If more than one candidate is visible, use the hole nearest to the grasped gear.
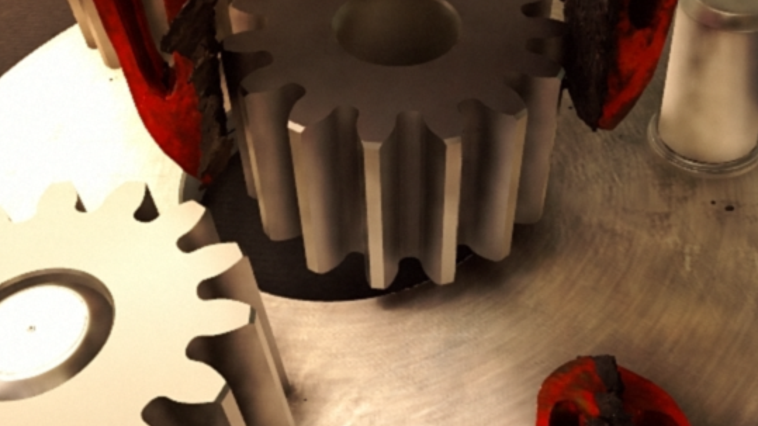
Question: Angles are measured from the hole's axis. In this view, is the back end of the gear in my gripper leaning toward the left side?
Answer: No

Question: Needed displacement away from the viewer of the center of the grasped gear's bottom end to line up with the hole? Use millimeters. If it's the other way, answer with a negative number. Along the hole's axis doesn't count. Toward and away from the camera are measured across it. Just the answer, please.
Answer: +7.3

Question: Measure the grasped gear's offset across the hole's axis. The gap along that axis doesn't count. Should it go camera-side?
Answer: No.

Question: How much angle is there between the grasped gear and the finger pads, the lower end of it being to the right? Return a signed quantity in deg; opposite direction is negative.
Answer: 0

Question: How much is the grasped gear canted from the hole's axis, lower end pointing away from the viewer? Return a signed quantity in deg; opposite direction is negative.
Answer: +3

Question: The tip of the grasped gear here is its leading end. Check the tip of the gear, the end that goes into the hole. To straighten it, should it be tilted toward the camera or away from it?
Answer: Toward the camera
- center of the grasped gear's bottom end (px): [399, 172]
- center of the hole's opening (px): [350, 167]
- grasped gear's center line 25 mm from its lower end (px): [397, 27]
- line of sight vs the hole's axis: 48°
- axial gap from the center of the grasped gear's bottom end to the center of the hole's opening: 4.4 mm
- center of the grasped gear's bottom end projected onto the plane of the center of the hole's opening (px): [402, 194]
